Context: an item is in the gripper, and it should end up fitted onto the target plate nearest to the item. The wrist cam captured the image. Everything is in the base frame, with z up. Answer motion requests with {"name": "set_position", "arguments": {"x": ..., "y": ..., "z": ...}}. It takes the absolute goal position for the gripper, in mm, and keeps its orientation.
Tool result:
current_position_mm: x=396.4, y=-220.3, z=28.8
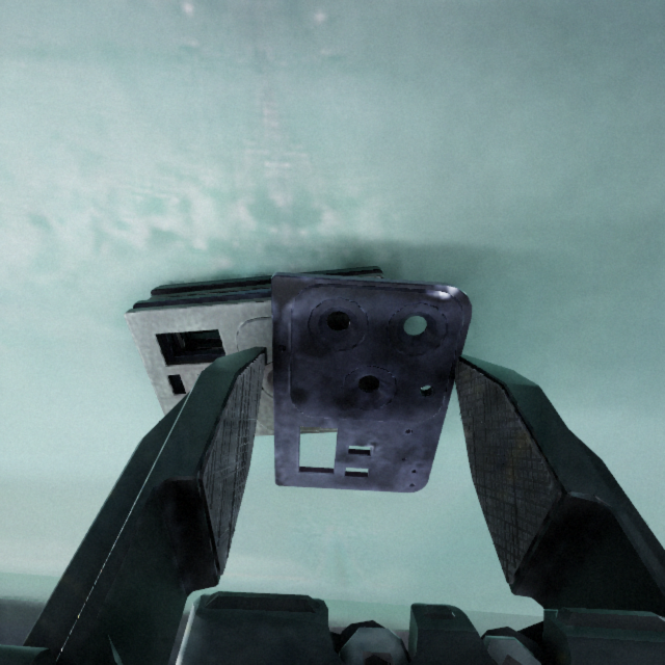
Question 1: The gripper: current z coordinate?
28.8
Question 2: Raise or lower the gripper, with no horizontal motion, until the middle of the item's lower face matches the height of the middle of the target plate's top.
{"name": "set_position", "arguments": {"x": 396.4, "y": -220.3, "z": 21.7}}
